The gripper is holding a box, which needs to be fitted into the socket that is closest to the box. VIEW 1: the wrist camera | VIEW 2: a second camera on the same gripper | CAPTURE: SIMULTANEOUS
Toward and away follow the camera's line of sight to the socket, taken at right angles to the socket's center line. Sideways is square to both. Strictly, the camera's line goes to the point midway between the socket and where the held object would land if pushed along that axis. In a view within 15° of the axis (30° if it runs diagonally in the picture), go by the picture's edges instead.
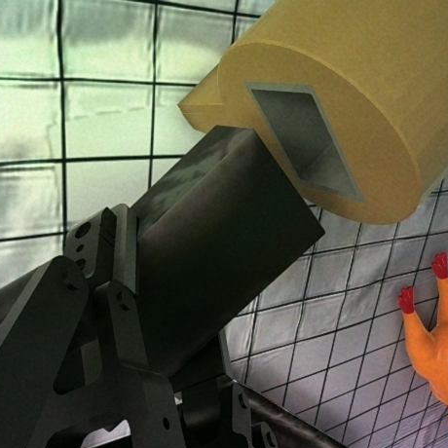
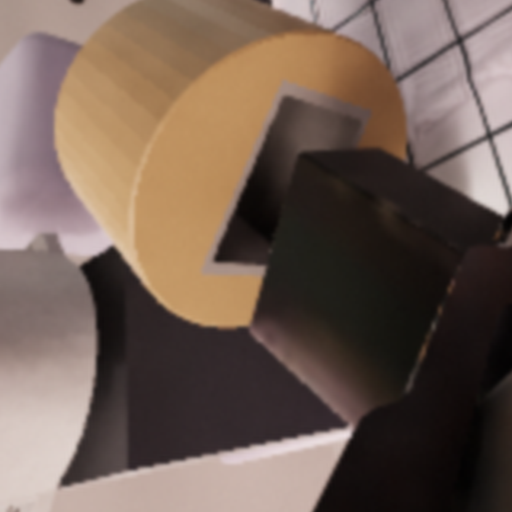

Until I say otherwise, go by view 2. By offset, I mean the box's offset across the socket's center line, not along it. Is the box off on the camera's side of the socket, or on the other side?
the camera's side

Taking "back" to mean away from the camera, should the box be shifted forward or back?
back

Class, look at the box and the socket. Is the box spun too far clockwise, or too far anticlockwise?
anticlockwise

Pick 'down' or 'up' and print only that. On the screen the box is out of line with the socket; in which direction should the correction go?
up

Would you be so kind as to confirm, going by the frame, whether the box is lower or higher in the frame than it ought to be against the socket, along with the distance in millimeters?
Lower, 6.1 mm

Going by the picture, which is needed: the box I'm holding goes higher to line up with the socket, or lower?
higher

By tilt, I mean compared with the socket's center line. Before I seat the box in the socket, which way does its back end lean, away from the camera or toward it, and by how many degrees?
Away from the camera, by 5.5 degrees.

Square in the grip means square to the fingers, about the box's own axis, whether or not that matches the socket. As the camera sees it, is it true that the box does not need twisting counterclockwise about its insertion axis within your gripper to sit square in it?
Yes

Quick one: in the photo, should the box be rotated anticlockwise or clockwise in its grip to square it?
It should be rotated clockwise in its grip.

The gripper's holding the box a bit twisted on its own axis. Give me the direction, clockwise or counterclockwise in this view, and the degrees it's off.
Counterclockwise, 10.8°
